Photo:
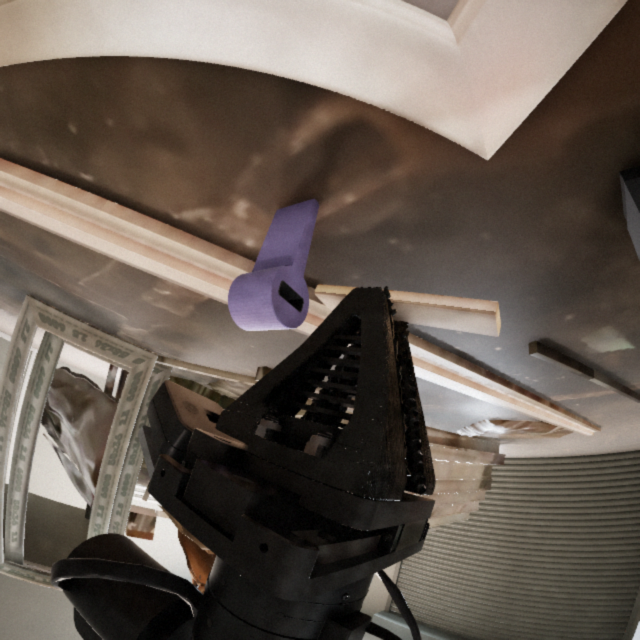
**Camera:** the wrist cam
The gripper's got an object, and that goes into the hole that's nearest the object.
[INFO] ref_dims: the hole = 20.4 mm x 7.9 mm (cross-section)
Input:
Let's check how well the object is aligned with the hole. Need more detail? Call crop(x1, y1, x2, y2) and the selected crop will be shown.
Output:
crop(230, 230, 450, 450)
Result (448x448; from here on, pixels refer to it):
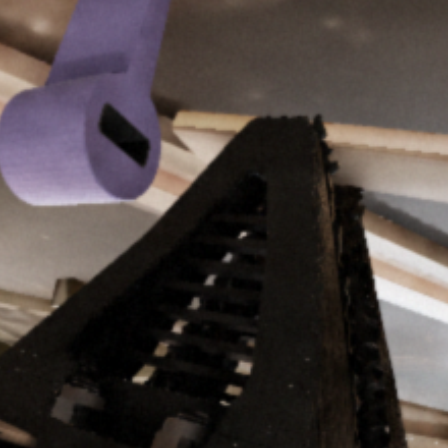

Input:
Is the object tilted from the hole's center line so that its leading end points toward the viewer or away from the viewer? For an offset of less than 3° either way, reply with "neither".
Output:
Away

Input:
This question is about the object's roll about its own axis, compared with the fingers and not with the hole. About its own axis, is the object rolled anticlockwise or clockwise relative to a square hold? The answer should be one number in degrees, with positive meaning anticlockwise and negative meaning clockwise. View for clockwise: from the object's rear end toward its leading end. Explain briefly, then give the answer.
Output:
Across its leading end, its midline runs from (190, 149) to (199, 129)
Square in the fingers, that would run from (190, 149) to (199, 129)
So it's rolled about 0°
Final answer: 0

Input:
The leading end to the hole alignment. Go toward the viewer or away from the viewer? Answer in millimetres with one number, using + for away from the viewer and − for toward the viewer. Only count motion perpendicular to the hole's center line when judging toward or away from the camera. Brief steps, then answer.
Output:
Leading end at (195, 139), hole at (125, 136)
Gap along the axis ≈ 21.6 mm
Pushed straight in, it lands at (122, 147)
Its miss has a component of 4.5 px toward the viewer
Scale that way ≈ 2.32 px/mm
Offset = 4.5 / 2.32 = 1.9 mm
Final answer: 1.9

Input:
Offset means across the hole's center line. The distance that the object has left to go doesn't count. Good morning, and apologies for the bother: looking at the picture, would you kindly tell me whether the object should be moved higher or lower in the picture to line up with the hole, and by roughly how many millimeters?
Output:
Higher, by 2.7 mm

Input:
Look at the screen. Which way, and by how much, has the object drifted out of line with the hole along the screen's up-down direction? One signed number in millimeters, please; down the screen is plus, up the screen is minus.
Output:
+2.7 mm
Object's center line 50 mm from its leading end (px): (392, 163)
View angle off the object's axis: 51°
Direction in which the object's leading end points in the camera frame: [-0.76, -0.13, 0.64]
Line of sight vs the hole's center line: 54°
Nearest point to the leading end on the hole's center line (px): (198, 127)
